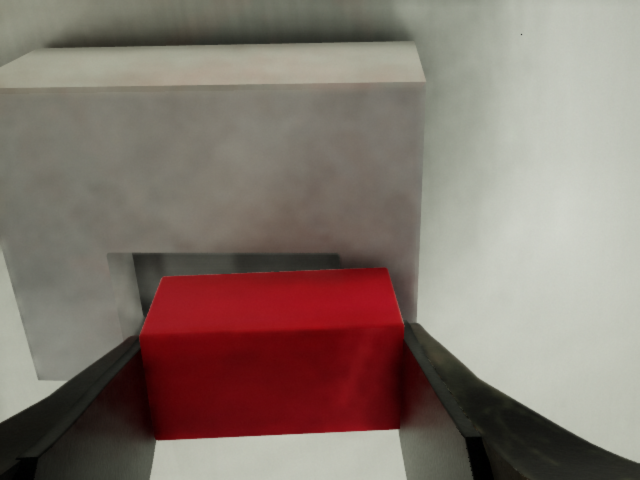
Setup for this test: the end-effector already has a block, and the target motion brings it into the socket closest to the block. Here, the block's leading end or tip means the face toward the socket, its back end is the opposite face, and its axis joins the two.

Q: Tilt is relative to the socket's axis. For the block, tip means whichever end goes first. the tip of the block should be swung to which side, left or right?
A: right
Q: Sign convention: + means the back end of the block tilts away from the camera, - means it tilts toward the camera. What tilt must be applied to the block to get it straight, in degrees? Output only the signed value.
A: +5
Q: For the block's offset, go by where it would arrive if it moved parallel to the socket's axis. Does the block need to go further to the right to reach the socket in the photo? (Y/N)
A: N
